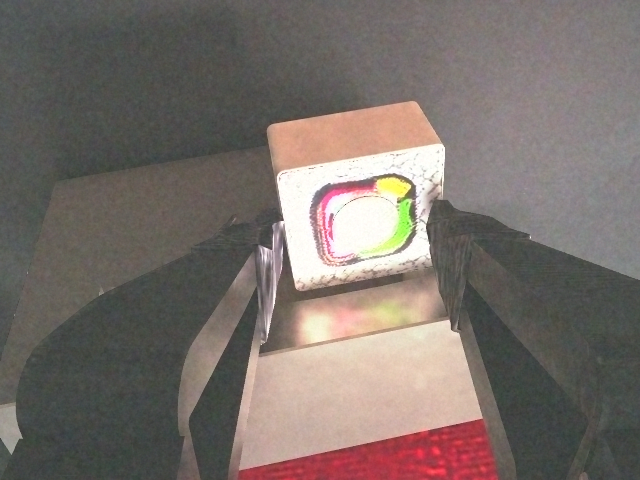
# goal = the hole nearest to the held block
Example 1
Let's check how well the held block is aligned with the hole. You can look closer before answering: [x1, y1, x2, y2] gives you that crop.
[250, 40, 570, 360]
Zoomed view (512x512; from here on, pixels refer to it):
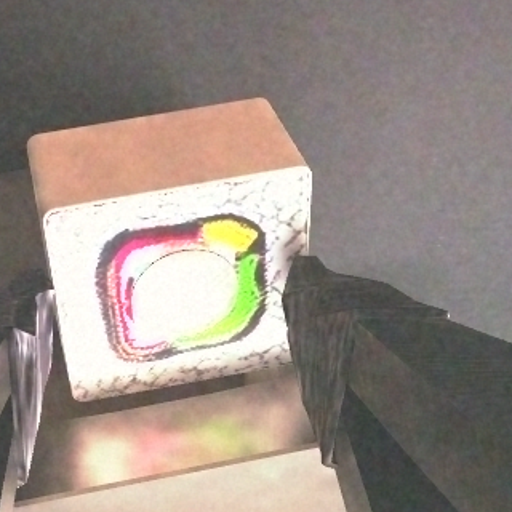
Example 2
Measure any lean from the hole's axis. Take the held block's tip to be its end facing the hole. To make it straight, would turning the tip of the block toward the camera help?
Yes
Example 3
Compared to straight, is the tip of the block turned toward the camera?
No
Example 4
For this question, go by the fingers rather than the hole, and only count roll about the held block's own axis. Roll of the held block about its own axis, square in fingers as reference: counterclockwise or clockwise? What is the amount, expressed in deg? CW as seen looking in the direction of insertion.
9° counterclockwise
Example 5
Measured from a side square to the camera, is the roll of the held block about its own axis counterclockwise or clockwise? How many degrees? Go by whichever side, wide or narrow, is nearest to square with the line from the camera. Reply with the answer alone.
10° counterclockwise
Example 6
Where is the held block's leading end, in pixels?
(175, 341)
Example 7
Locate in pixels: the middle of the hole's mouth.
(147, 357)
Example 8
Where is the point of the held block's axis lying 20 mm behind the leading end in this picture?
(170, 242)
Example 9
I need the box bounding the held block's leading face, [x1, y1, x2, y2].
[56, 284, 303, 404]
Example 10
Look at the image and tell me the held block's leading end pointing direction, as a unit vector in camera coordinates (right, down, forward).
[0.08, 0.76, 0.65]
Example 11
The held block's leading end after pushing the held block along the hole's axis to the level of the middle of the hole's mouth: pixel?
(176, 353)
